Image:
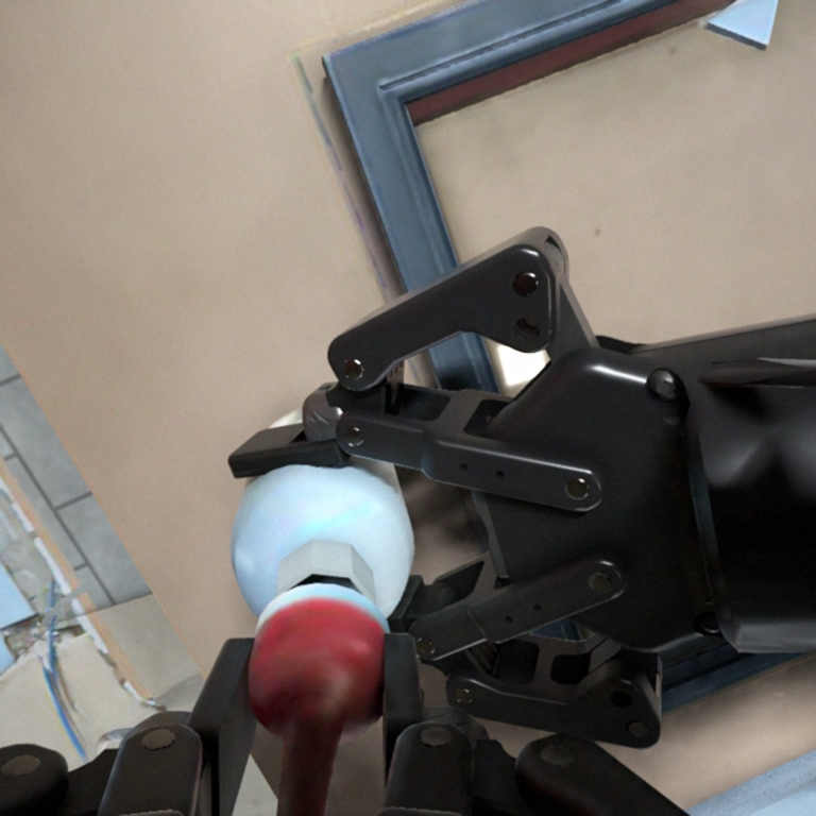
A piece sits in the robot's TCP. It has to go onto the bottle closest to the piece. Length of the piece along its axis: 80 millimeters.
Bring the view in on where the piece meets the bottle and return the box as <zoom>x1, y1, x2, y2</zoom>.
<zoom>140, 476, 480, 816</zoom>
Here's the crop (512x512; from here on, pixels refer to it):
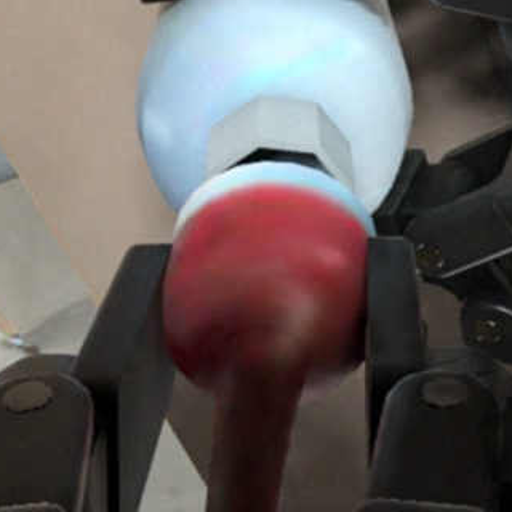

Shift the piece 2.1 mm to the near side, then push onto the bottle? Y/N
No. Swing the piece's back end 4 degrees right and 5 degrees to the near side, pivoting on its leading end. Then make that move, and guide it straight on.

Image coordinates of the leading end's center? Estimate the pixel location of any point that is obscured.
[275, 245]

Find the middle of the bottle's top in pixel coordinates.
[275, 210]

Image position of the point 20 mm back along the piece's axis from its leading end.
[264, 341]

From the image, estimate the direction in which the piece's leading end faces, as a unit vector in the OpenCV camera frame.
[-0.03, -0.35, 0.94]

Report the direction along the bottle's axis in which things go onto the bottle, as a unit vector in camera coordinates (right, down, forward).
[-0.11, -0.27, 0.96]

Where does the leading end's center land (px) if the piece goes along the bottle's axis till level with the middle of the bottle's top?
[275, 221]
